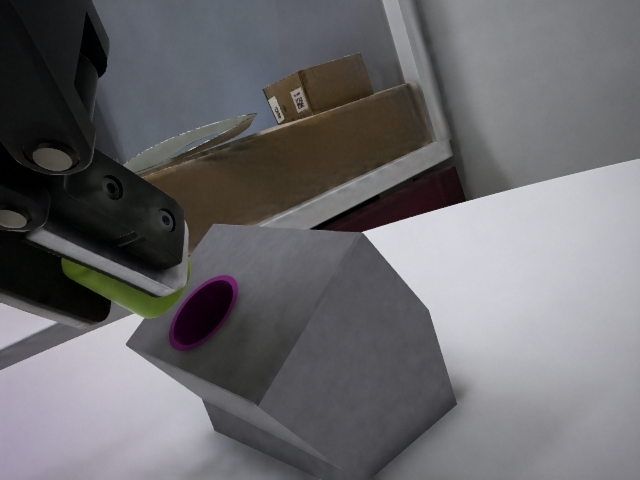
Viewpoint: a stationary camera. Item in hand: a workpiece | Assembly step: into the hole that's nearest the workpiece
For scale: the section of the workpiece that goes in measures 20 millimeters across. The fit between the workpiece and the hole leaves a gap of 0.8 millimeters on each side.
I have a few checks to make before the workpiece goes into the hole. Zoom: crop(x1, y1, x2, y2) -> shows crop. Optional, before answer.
crop(100, 220, 270, 390)
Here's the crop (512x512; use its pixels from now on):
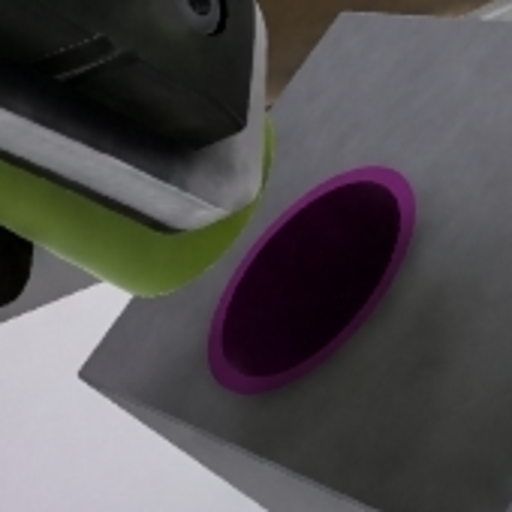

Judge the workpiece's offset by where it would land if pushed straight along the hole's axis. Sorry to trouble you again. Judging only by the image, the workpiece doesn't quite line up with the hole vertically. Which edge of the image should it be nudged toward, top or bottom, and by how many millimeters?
Top, 1.0 mm

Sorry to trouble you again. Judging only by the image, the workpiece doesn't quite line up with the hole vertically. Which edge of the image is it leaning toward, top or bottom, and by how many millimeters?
Bottom, 1.0 mm

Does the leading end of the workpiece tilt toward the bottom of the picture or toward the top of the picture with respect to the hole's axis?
Up

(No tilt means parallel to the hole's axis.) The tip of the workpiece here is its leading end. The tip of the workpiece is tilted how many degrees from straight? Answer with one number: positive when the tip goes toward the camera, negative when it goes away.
-9°

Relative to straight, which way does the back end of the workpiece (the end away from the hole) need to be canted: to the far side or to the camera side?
Far side
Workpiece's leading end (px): (190, 193)
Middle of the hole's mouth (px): (309, 276)
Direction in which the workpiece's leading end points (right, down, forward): [0.55, 0.49, 0.68]
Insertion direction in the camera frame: [0.57, 0.62, 0.53]
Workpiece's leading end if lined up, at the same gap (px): (191, 179)
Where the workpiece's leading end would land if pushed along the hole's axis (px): (309, 290)
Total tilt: 11°
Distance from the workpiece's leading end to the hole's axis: 1.9 mm
